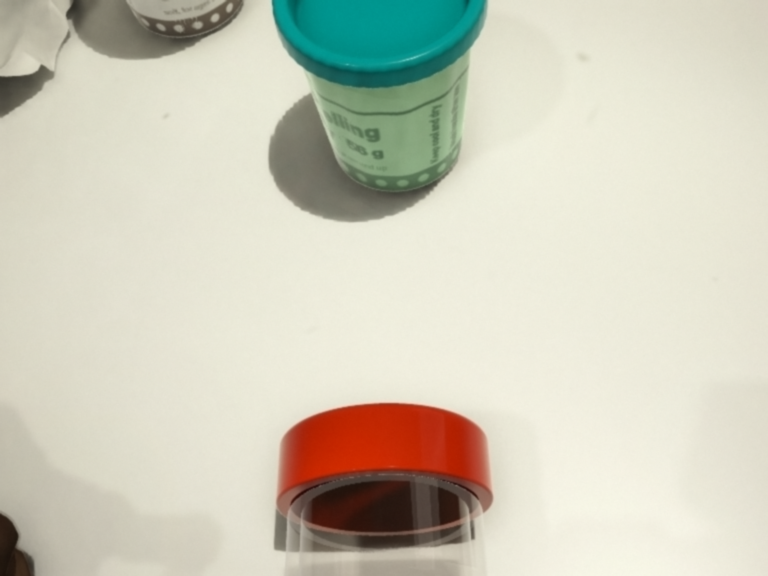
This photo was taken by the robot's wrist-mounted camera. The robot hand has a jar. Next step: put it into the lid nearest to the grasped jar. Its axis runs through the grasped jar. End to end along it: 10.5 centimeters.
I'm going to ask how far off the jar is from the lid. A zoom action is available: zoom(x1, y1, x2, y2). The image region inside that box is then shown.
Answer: zoom(210, 246, 540, 576)
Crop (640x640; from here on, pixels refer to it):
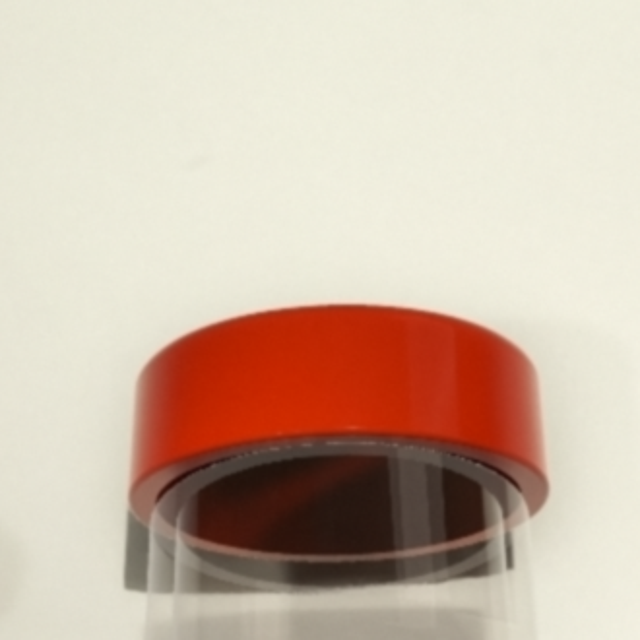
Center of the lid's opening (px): [338, 502]
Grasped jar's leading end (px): [339, 522]
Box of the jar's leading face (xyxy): [151, 441, 527, 591]
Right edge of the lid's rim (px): [523, 499]
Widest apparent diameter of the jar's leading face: 376 px
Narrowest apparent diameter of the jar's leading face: 149 px
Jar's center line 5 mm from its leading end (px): [340, 570]
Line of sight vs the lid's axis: 73 degrees
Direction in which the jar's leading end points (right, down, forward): [-0.02, -0.80, 0.60]
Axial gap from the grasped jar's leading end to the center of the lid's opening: 4 mm
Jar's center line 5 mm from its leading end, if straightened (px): [340, 572]
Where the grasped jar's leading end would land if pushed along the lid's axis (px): [338, 485]
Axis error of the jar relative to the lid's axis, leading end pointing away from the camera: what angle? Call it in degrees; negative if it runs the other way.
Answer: 7
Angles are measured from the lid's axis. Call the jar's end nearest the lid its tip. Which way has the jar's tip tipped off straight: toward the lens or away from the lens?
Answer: Away from the lens, by 7°.
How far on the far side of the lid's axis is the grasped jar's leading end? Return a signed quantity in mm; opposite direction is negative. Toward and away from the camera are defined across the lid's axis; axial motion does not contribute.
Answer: -6
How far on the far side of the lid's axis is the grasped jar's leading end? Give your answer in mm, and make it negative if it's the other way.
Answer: -6
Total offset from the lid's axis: 6 mm
